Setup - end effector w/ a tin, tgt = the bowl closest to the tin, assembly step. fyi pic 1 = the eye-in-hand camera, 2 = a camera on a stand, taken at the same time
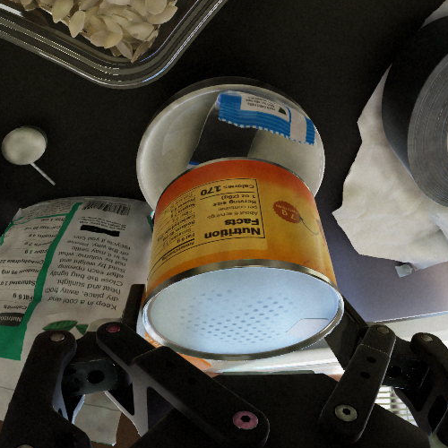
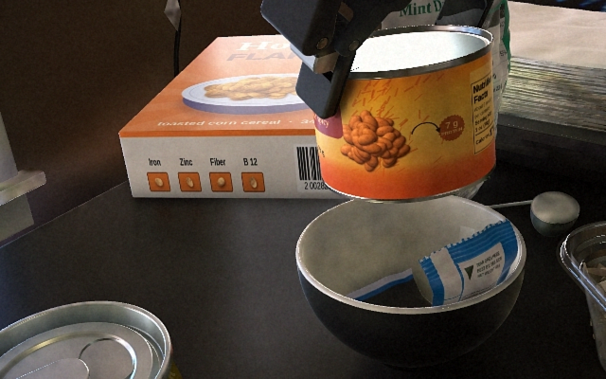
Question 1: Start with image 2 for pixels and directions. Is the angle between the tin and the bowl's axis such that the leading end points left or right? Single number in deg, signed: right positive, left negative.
4
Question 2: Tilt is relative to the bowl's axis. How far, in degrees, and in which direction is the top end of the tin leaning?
4° to the left
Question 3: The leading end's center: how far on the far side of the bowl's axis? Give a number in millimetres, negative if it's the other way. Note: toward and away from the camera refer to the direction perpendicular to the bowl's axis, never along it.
1
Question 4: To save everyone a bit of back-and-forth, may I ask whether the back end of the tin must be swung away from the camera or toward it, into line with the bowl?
Toward
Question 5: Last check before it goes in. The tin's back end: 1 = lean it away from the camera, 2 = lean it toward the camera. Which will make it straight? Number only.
2
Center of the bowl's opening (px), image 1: [232, 174]
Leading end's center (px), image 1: [236, 221]
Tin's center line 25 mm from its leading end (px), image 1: [239, 260]
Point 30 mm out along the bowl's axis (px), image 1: [235, 206]
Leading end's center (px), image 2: [407, 166]
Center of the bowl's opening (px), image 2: [408, 242]
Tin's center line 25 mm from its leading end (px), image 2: [402, 118]
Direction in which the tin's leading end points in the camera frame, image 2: [0.14, 0.91, 0.39]
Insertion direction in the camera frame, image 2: [0.08, 0.89, 0.45]
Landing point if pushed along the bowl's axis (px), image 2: [408, 241]
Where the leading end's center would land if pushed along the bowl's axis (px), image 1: [231, 175]
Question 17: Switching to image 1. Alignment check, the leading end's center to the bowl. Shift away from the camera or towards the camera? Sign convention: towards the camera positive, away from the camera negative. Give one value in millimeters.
0
